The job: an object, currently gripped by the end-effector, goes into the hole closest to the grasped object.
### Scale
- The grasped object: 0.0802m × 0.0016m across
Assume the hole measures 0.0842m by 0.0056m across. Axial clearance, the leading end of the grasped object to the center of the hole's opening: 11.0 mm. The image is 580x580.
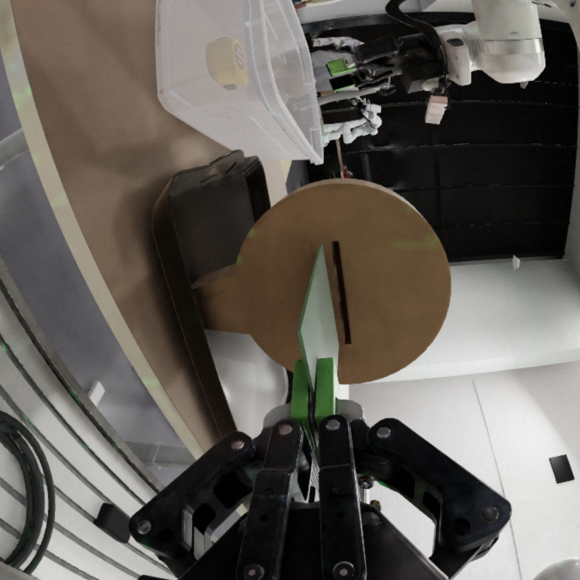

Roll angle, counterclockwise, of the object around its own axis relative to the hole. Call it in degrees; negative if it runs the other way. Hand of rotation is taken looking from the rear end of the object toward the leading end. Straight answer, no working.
1

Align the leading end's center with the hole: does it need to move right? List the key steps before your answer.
Leading end at (330, 296), hole at (341, 295)
Gap along the axis ≈ 11.0 mm
Pushed straight in, it lands at (331, 290)
Its miss has a component of 11.2 px left
Scale that way ≈ 1.35 px/mm
Offset = 11.2 / 1.35 = 8.3 mm
So: yes

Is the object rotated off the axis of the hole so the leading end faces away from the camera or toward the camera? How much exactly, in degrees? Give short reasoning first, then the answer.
If it were straight, the object would be seen about 24° from end-on
It's seen about 24° from end-on
Its rear end leans 24 - 24 = 0°
So: 0 degrees

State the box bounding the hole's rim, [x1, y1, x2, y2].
[330, 240, 351, 344]

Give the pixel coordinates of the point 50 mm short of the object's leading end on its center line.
(325, 331)

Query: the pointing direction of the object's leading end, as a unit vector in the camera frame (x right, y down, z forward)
[0.10, -0.45, 0.89]

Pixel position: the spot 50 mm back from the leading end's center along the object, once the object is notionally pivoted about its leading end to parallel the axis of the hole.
(324, 330)
